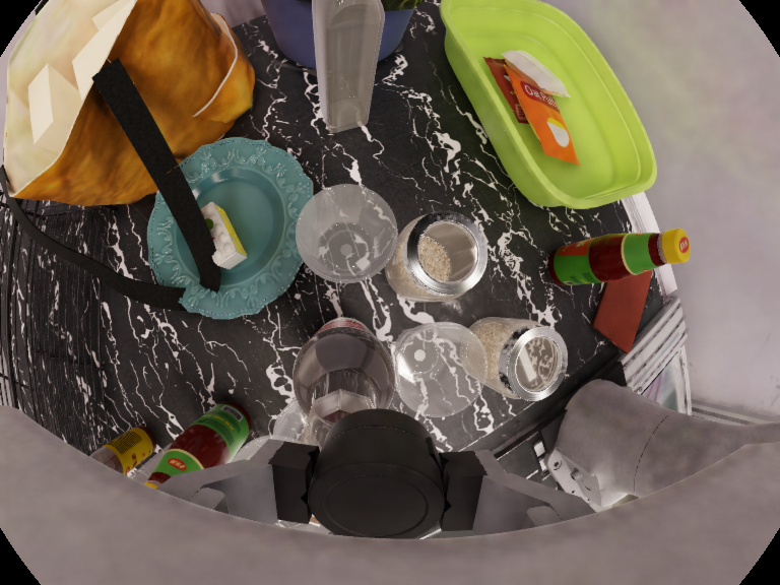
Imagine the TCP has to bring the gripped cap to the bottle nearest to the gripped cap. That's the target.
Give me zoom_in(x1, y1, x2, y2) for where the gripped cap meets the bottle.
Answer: zoom_in(220, 285, 520, 585)
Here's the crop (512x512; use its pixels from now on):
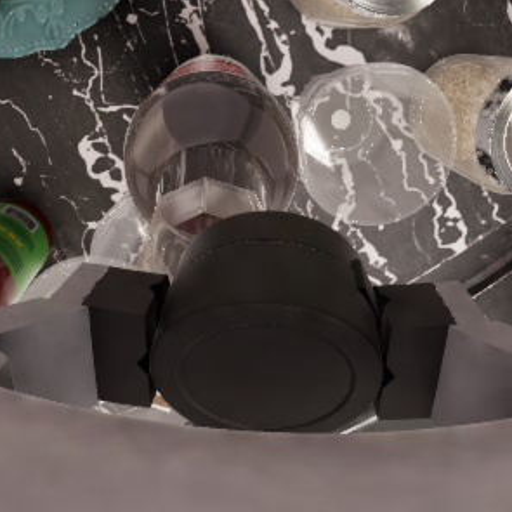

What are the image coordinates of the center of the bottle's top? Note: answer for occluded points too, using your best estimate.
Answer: (210, 276)

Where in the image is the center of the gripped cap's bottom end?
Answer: (271, 286)

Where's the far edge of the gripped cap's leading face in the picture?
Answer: (279, 348)

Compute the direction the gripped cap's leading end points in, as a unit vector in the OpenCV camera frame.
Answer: [0.01, -0.19, 0.98]

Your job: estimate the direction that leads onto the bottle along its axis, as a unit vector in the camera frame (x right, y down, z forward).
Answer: [-0.14, 0.04, 0.99]

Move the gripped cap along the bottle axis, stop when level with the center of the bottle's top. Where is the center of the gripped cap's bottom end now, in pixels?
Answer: (267, 269)

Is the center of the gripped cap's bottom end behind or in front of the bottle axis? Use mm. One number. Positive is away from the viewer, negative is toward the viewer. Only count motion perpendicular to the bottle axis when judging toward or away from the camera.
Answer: 0

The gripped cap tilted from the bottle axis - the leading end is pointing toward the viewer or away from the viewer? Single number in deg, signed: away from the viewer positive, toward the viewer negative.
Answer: -12

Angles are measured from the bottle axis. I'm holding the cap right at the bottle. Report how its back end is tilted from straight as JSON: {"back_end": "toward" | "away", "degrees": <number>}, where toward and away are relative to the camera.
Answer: {"back_end": "away", "degrees": 12}

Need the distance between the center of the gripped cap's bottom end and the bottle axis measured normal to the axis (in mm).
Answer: 11
